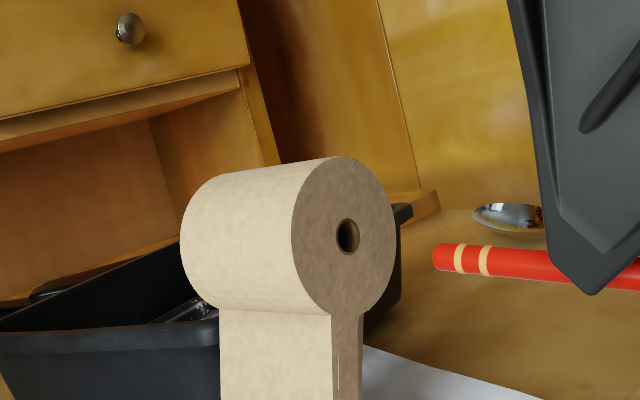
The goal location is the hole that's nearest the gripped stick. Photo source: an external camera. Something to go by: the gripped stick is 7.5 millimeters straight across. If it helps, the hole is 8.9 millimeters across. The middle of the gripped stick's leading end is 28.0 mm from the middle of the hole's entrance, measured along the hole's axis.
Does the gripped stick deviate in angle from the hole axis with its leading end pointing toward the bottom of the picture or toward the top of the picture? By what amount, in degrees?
up, 5°
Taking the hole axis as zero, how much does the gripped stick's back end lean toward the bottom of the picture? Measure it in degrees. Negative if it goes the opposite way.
5
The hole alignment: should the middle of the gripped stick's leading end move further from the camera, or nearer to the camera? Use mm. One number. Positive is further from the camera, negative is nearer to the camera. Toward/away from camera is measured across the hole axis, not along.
-2.7
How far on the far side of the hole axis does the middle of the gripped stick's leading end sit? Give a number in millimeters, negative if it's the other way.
2.7
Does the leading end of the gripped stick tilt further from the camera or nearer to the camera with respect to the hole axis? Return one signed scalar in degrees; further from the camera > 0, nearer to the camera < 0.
-2
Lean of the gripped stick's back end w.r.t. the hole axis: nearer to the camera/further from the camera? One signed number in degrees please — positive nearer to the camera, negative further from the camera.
-2
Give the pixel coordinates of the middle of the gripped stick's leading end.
[437, 256]
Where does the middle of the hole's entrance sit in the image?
[348, 236]
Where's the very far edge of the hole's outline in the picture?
[358, 236]
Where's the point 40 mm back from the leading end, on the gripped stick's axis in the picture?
[595, 270]
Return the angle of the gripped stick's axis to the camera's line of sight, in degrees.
59°
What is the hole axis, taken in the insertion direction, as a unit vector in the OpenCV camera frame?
[-0.73, 0.07, 0.68]
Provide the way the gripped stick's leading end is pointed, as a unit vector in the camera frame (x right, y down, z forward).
[-0.75, -0.02, 0.66]
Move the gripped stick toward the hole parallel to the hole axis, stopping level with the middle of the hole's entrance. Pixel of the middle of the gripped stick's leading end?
[354, 257]
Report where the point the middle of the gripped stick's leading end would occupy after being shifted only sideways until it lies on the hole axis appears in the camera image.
[430, 233]
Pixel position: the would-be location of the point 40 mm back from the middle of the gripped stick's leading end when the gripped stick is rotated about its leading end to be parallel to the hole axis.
[593, 253]
